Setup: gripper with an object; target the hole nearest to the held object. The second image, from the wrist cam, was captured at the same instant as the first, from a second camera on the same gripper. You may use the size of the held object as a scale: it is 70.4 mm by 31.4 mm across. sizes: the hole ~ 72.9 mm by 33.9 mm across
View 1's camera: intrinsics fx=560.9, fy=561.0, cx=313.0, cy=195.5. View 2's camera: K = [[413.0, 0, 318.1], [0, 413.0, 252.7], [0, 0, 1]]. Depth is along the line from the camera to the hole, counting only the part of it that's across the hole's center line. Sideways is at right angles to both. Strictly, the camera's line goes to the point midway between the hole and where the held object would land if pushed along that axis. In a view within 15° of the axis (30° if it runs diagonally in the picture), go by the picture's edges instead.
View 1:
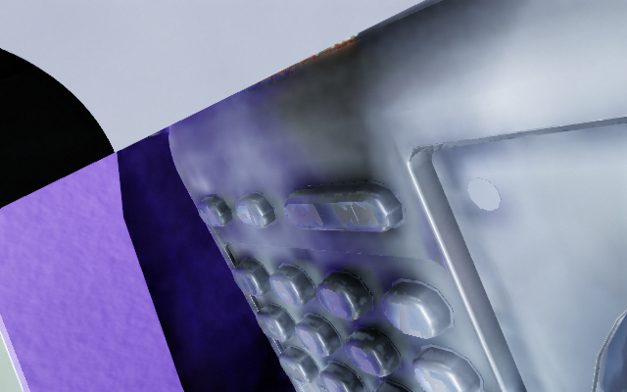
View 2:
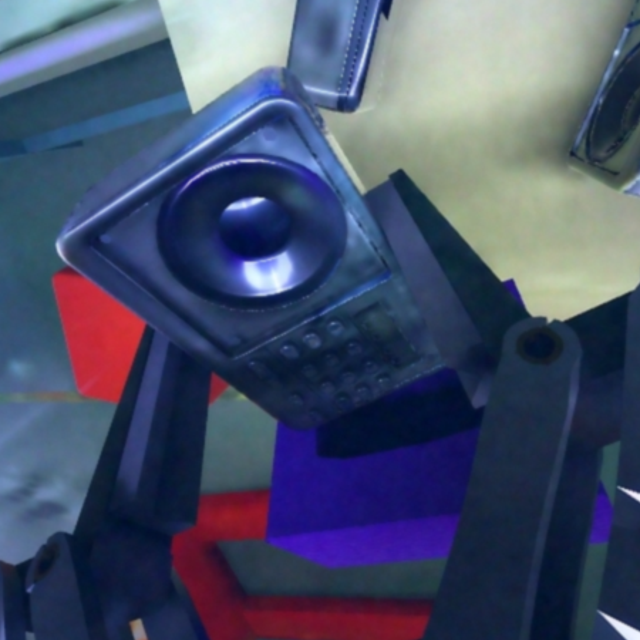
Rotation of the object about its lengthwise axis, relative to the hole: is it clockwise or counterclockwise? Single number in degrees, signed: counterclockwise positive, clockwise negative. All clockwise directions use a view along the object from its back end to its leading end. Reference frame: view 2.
11
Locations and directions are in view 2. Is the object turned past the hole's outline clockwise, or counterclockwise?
counterclockwise
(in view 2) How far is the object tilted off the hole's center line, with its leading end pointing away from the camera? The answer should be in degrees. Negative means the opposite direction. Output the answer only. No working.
0
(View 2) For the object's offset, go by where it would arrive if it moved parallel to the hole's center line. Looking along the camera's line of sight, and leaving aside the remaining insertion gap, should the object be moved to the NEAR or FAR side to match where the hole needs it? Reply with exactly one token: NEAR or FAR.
NEAR
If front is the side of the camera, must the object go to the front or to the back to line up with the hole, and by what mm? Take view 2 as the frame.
To the front, 8.4 mm.
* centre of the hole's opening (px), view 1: x=244, y=296
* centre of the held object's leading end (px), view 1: x=308, y=268
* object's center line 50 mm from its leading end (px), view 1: x=564, y=302
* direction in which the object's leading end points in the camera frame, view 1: [-0.55, 0.03, 0.83]
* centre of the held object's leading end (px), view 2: x=367, y=372
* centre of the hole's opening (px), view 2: x=395, y=403
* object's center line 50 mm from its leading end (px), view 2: x=298, y=296
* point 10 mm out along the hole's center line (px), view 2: x=384, y=392
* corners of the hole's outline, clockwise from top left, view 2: x=317, y=386, x=476, y=341, x=502, y=427, x=314, y=465
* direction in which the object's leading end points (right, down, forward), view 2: [0.51, 0.65, 0.56]
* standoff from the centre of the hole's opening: 14.9 mm
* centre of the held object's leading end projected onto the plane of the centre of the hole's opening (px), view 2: x=384, y=389
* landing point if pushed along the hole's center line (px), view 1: x=269, y=263
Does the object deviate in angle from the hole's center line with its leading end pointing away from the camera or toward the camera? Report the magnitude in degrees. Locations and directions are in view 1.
toward, 1°
